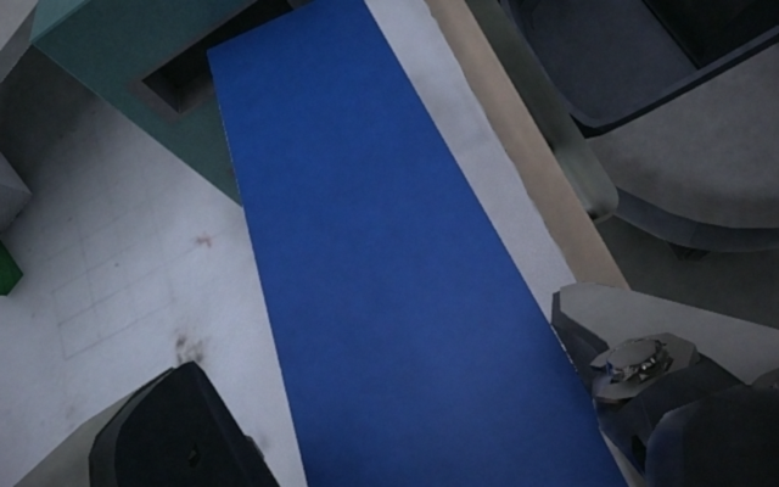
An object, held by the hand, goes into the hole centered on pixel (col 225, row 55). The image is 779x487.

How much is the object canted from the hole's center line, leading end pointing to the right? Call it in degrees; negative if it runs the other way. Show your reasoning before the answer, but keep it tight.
Leading end at (289, 35)
50 mm back along its center line: (329, 138)
If it were straight, that would be at (319, 138)
The difference has a component of 10.1 px to the right
At about 3.81 px/mm, that's 10.1 / 3.81 = 2.7 mm
Its back end leans asin(2.7 / 50) = 3° that way, so its leading end points to the left
Answer: -3
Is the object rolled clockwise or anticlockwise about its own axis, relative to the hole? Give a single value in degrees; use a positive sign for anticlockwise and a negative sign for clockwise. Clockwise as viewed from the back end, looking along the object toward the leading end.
-11
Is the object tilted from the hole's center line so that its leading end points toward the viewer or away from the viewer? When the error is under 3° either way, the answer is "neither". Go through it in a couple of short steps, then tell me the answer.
Leading end at (289, 35)
50 mm back along its center line: (329, 138)
If it were straight, that would be at (319, 138)
The difference has a component of 2.2 px away from the viewer
At about 2.92 px/mm, that's 2.2 / 2.92 = 0.8 mm
Its back end leans asin(0.8 / 50) = 1° that way, so its leading end points toward the viewer
Answer: neither
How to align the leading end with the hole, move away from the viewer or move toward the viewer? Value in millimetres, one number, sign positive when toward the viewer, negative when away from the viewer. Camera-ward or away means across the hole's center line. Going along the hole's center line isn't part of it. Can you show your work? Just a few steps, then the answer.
Leading end at (289, 35), hole at (225, 55)
Gap along the axis ≈ 1.9 mm
Pushed straight in, it lands at (288, 31)
Its miss has a component of 12.9 px toward the viewer
Scale that way ≈ 2.89 px/mm
Offset = 12.9 / 2.89 = 4.5 mm
Answer: -4.5
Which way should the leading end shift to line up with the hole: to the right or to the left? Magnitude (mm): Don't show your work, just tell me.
20.9 mm left
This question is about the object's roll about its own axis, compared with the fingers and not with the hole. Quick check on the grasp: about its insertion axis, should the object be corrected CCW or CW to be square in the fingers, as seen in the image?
CCW
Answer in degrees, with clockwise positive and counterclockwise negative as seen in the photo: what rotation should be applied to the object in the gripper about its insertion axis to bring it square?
-8°
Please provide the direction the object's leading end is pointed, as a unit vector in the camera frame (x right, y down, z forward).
[-0.32, -0.76, 0.57]
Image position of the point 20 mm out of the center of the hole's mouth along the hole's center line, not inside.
(231, 92)
